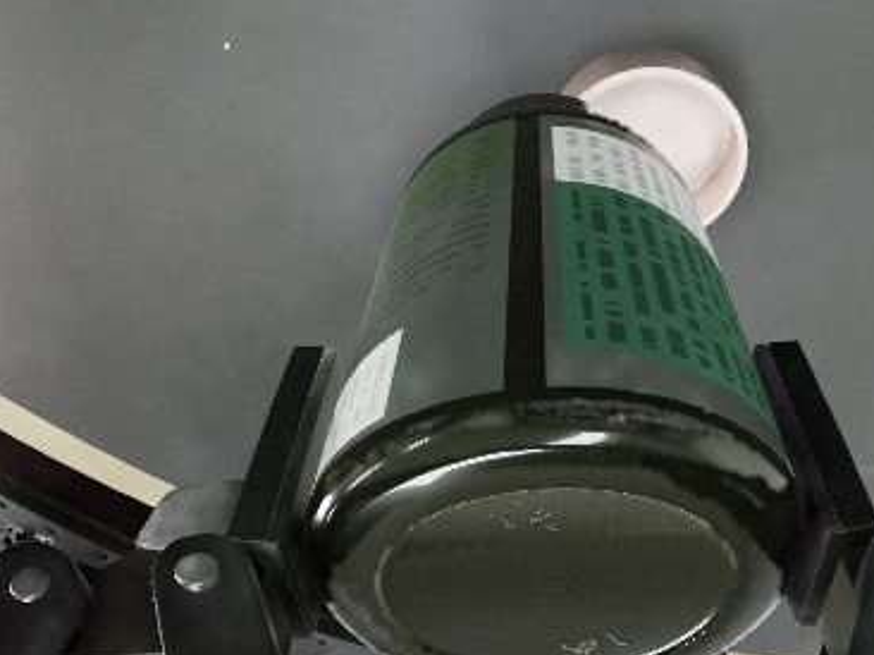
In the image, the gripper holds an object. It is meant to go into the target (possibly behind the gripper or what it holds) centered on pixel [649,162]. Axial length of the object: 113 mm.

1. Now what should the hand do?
Shift the object 27.1 mm right and 7.9 mm away from the camera. Then guide it straight in.
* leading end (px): (544, 186)
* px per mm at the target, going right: 3.8
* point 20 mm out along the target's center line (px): (660, 199)
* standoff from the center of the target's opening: 18.9 mm
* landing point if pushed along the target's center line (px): (543, 151)
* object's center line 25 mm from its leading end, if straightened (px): (544, 243)
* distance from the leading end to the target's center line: 28.3 mm
